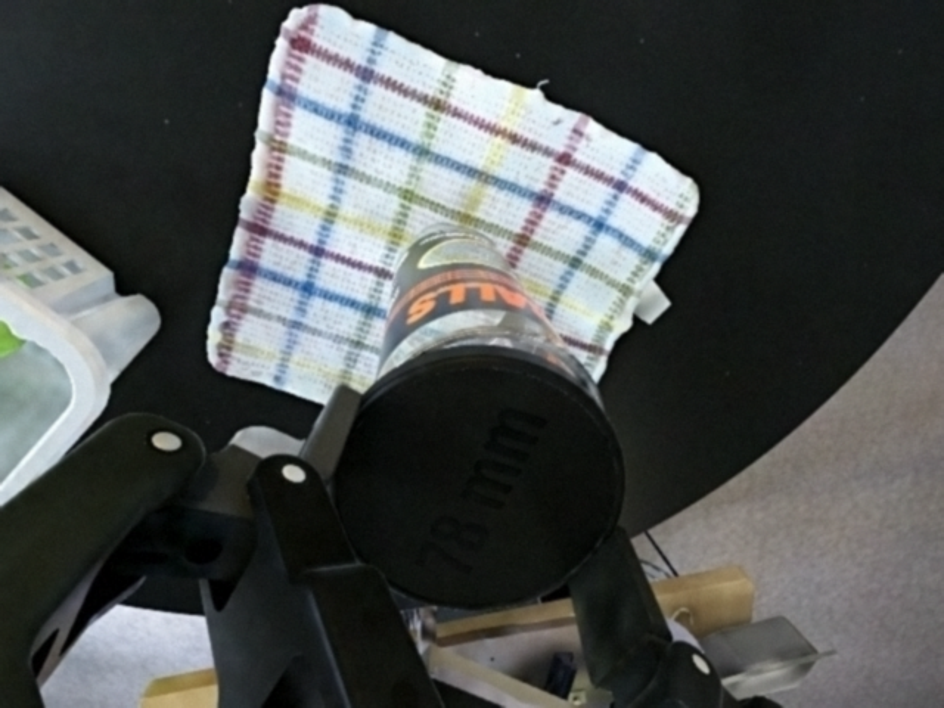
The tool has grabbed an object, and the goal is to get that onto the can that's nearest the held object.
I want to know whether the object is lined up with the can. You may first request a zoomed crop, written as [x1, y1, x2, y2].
[240, 170, 710, 640]
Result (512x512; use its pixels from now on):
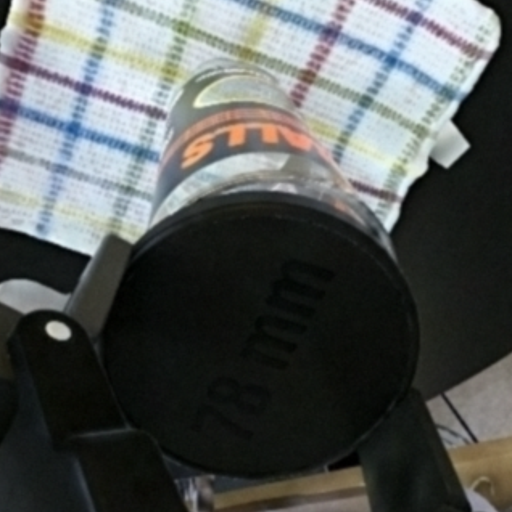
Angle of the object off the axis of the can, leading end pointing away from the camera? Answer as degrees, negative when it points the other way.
4
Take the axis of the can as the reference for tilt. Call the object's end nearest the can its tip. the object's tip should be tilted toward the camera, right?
yes
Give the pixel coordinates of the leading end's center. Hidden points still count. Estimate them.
(257, 335)
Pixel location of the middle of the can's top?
(269, 297)
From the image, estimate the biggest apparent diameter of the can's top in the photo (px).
266 px
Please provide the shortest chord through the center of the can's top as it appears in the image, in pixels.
224 px
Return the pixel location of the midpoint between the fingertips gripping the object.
(256, 321)
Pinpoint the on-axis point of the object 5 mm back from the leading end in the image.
(258, 346)
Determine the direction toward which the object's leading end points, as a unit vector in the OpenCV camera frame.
[-0.03, -0.34, 0.94]
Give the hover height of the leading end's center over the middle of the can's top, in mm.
15.9 mm
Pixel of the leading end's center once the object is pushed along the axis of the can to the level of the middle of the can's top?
(252, 300)
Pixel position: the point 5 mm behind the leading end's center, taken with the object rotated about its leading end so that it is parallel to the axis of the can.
(259, 347)
